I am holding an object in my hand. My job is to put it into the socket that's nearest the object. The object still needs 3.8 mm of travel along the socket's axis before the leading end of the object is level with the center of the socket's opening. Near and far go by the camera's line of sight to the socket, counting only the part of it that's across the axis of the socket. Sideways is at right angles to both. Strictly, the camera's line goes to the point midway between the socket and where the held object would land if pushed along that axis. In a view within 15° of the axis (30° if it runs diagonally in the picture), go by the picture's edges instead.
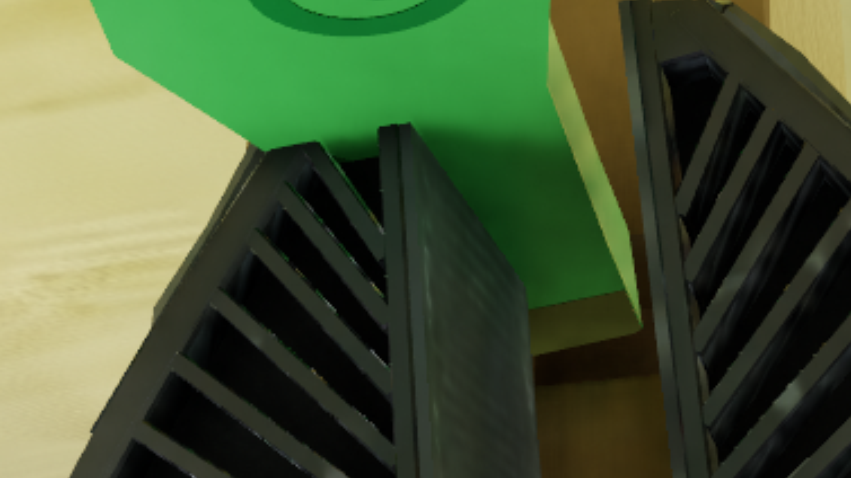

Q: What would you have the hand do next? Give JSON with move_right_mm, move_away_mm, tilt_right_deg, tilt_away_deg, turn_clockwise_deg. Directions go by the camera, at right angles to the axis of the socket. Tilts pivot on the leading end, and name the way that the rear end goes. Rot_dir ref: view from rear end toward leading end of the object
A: {"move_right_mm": 2.3, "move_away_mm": 0.0, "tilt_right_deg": -4, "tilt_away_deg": 8, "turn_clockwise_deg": 7}

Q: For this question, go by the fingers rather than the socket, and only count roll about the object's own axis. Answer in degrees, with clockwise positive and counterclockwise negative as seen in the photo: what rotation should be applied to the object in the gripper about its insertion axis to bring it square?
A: +1.8°

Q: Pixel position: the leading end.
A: [544, 307]

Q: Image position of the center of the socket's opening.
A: [587, 309]

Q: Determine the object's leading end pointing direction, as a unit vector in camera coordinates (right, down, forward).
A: [0.20, 0.51, 0.84]

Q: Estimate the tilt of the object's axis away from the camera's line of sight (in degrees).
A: 22.9 deg

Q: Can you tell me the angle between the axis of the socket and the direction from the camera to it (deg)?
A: 30.2 deg

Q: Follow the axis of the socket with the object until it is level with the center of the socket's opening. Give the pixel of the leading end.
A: [562, 329]
